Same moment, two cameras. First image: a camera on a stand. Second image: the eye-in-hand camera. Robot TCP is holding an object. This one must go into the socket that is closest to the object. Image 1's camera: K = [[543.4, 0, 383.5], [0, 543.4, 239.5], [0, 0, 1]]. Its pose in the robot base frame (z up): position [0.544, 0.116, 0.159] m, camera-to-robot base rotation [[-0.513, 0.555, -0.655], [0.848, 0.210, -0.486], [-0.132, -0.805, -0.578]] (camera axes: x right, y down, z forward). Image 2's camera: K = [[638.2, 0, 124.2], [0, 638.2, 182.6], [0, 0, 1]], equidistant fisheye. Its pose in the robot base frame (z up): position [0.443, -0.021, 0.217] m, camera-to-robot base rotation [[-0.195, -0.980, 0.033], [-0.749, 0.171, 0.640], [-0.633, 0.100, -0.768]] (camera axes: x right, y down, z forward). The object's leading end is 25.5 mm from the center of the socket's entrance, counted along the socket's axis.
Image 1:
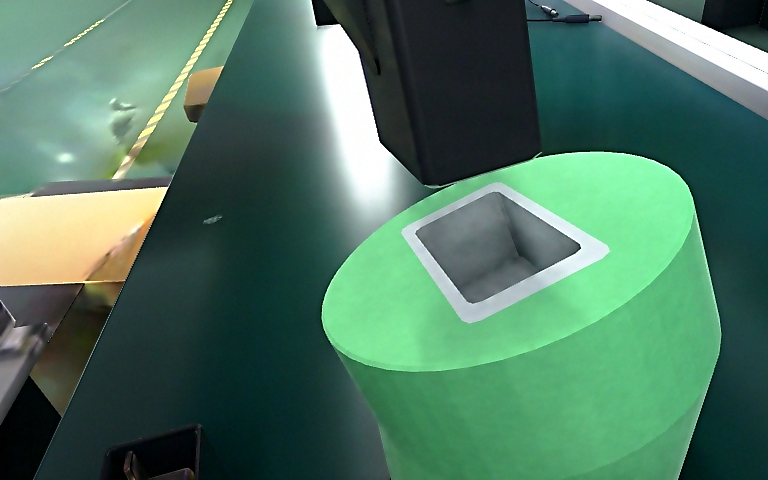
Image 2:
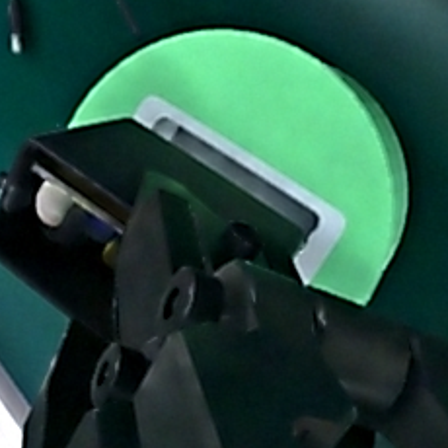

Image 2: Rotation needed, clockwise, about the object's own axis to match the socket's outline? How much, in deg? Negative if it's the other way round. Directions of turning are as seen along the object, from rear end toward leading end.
0
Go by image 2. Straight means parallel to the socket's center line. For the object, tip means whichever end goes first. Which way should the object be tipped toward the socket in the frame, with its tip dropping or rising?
dropping
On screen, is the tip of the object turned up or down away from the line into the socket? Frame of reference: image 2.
up
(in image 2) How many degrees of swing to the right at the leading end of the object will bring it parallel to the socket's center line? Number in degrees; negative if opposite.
-7
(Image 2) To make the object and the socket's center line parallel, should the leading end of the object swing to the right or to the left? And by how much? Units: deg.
left, 7°
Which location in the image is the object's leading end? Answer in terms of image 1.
(449, 150)
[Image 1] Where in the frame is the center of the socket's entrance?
(485, 238)
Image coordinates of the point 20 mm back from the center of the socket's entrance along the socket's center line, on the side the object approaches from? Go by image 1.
(458, 170)
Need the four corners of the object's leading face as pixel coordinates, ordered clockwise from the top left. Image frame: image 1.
(378, 145), (466, 120), (548, 158), (426, 194)
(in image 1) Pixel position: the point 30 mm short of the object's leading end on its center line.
(425, 21)
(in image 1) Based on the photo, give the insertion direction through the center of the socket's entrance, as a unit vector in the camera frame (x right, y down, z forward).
[0.41, 0.83, 0.38]
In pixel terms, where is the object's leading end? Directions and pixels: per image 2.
(189, 217)
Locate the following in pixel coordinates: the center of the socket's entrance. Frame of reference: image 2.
(212, 208)
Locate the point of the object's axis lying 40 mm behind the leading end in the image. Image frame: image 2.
(104, 270)
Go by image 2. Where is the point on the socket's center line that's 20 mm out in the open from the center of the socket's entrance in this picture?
(194, 215)
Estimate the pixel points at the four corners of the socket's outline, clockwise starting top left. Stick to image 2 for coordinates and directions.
(160, 112), (323, 217), (265, 306), (109, 200)
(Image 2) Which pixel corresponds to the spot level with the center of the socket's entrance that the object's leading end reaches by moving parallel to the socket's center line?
(213, 209)
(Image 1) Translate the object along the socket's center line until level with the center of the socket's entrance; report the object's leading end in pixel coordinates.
(485, 238)
